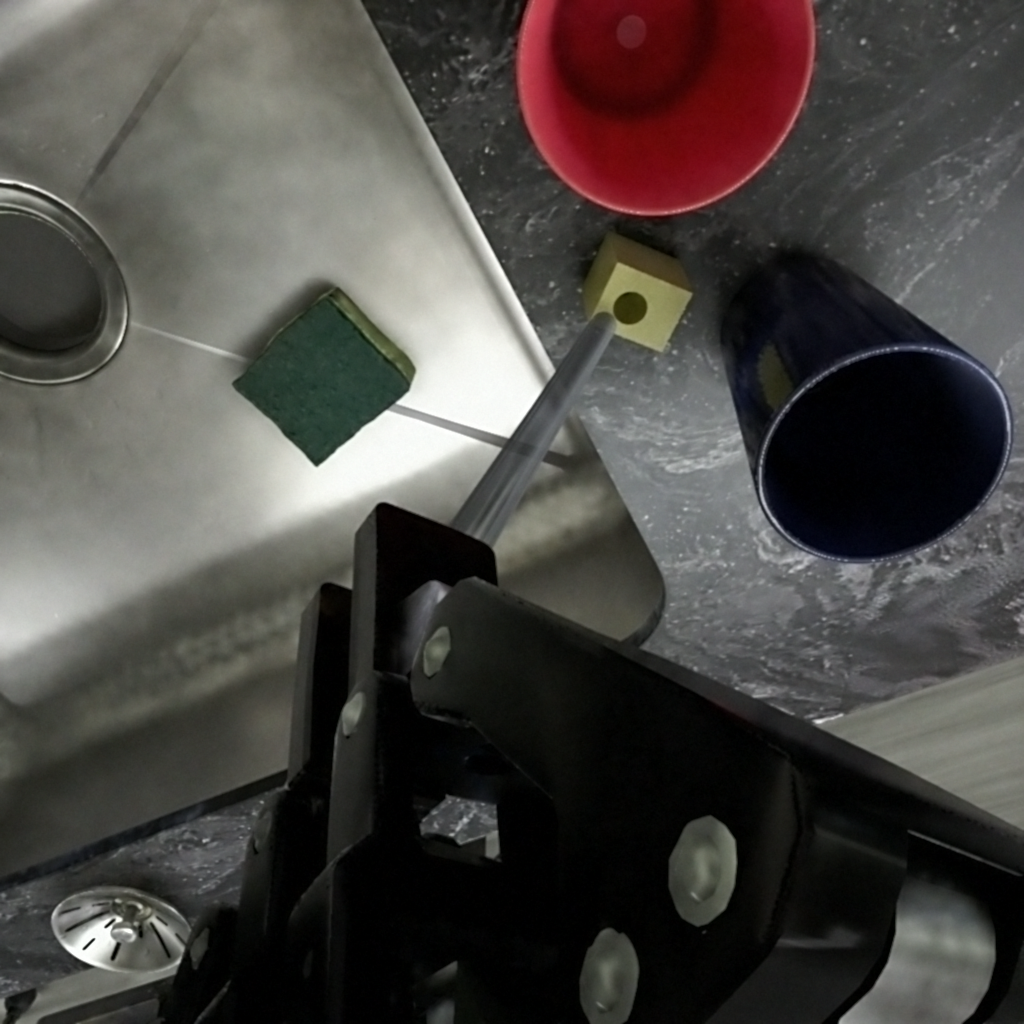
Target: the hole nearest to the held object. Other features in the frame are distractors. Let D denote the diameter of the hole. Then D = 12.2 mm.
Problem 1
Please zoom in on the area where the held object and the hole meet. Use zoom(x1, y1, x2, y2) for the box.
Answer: zoom(540, 260, 670, 390)
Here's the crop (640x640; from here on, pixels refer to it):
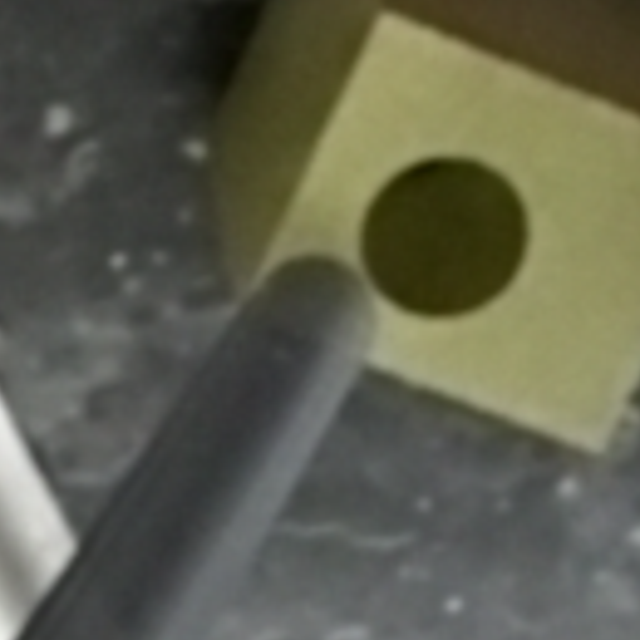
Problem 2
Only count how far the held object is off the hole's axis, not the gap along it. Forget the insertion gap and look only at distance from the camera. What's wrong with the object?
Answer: Too far from the camera.
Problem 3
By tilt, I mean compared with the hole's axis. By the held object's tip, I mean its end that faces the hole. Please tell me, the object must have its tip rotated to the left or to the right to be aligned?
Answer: To the left.
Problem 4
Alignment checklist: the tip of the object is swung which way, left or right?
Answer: right
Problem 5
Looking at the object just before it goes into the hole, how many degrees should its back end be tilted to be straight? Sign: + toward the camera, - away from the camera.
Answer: -11°
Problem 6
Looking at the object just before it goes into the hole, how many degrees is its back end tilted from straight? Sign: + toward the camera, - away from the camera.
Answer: +11°
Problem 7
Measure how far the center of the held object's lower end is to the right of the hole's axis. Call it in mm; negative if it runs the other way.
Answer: -10.3
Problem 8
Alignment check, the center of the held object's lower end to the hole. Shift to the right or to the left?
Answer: right
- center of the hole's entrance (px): (444, 238)
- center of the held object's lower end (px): (313, 318)
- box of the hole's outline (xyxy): [359, 155, 529, 319]
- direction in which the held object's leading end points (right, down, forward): [0.23, -0.40, 0.89]
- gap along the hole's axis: 2.3 mm
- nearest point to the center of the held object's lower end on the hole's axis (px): (447, 249)
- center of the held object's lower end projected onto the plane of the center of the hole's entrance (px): (311, 306)
